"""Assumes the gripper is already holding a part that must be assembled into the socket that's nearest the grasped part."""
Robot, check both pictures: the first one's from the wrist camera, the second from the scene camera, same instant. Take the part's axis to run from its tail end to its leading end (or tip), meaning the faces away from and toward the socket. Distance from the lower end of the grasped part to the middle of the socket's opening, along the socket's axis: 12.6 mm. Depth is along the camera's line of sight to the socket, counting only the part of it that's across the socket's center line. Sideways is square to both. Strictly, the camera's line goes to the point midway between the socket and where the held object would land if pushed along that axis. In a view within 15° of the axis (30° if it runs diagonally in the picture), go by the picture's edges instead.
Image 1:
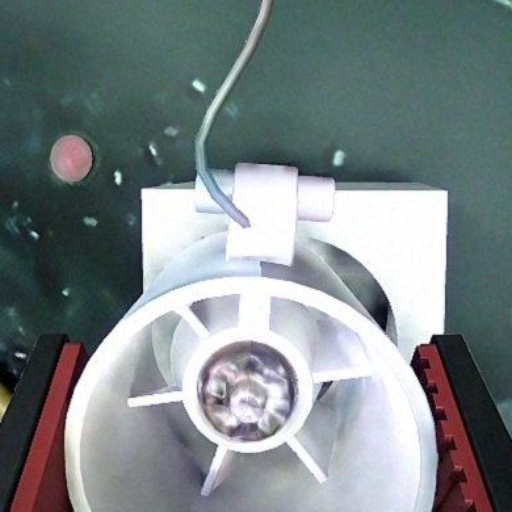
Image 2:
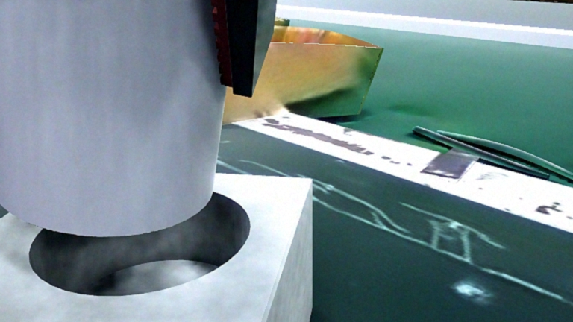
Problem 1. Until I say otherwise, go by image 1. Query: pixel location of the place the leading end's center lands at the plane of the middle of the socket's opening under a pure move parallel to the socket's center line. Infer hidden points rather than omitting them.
(255, 319)
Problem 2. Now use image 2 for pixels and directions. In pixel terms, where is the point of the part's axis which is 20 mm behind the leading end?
(112, 111)
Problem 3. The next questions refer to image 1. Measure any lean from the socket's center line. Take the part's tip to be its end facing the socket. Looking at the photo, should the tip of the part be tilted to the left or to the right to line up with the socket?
To the right.
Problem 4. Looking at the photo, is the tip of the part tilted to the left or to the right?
To the left.
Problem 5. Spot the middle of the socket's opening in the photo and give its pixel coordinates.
(291, 335)
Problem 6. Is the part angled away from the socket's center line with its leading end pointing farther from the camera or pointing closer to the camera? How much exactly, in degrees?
3.9° farther
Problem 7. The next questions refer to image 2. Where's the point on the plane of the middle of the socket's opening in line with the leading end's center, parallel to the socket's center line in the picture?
(116, 221)
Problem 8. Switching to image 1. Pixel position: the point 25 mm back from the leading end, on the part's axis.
(247, 375)
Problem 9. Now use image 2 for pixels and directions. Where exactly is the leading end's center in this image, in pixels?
(109, 180)
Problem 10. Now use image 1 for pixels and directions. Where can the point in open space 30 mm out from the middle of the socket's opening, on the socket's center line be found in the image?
(278, 381)
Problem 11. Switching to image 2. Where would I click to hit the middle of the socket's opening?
(144, 231)
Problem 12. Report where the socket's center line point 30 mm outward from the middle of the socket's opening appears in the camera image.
(129, 126)
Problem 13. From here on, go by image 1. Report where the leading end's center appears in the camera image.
(247, 334)
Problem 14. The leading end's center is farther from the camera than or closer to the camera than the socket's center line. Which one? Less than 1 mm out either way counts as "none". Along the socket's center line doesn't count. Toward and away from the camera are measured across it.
none
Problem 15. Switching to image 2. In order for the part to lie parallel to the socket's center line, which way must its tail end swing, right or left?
left
